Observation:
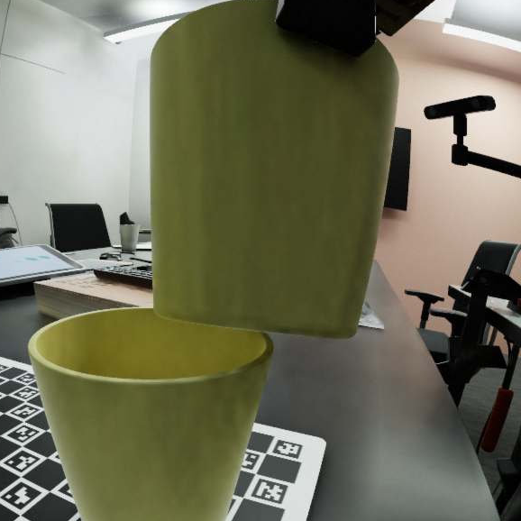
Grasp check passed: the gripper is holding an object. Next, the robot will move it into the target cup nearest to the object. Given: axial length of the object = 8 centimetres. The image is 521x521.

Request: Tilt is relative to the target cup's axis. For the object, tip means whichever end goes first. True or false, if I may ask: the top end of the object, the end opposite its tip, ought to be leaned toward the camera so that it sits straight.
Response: True

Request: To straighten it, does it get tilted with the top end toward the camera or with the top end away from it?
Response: Top toward

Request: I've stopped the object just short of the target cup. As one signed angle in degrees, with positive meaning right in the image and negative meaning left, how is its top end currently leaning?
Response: 3°

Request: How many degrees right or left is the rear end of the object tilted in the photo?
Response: 3° right.

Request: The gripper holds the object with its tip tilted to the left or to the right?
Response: The tip is tilted to the left.

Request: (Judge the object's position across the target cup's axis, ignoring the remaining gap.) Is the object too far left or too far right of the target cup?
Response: right

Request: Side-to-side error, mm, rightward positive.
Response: 31.1 mm

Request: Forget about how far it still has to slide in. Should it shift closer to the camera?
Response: No
